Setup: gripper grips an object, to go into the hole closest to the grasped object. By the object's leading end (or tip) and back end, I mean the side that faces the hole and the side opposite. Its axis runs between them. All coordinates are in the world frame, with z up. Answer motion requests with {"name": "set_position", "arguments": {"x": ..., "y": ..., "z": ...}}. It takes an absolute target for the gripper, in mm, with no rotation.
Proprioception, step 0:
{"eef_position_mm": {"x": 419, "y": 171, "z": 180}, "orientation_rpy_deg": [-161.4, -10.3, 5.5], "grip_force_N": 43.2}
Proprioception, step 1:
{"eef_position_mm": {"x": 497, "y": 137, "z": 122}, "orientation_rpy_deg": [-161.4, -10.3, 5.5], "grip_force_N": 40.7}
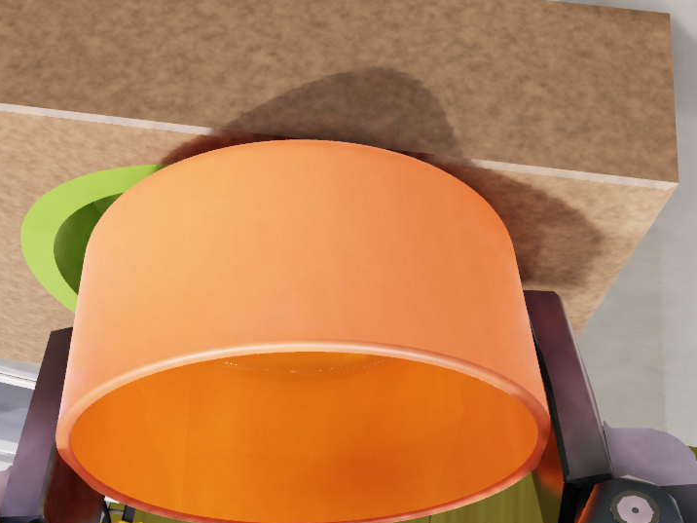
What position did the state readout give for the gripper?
{"x": 497, "y": 137, "z": 122}
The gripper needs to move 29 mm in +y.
{"name": "set_position", "arguments": {"x": 497, "y": 166, "z": 122}}
